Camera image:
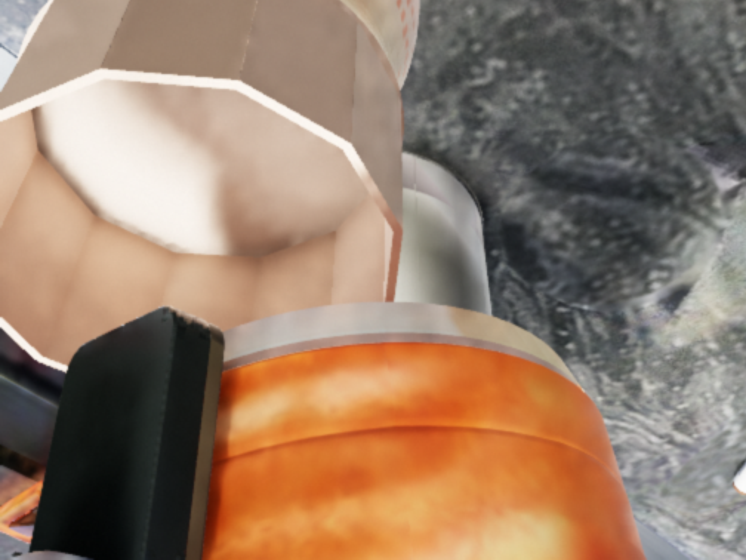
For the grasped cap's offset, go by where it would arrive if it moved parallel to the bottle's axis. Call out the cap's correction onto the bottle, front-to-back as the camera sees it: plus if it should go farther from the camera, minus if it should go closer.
-12.3 mm
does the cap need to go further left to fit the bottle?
yes
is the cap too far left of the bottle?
no
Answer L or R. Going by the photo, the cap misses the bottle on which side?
R
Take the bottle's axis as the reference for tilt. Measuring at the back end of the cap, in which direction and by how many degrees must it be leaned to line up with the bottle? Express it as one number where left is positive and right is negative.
+7.6°
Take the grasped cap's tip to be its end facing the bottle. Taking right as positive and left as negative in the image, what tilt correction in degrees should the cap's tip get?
7.6°
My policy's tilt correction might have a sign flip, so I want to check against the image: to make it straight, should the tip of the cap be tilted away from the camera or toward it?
The tip should be tilted away from the camera.
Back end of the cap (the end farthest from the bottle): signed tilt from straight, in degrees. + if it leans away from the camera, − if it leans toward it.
8.1°
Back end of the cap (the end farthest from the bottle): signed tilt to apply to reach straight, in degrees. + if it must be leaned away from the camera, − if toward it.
-8.1°
